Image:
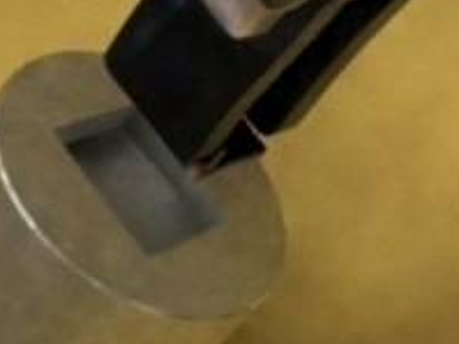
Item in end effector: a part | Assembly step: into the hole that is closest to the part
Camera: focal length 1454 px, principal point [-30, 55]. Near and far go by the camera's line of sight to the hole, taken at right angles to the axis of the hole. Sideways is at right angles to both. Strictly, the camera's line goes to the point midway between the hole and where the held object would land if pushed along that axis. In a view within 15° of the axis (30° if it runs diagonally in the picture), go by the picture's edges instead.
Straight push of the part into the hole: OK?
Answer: Yes. It's lined up and straight, so slide it straight in.
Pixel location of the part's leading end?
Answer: [190, 119]
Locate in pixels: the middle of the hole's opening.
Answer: [144, 174]
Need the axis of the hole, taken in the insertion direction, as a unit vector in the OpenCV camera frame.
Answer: [-0.41, 0.65, 0.64]
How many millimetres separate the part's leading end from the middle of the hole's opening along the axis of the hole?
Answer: 14.1 mm
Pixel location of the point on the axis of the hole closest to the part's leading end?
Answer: [188, 121]
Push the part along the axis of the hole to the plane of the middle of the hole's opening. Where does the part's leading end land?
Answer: [146, 173]
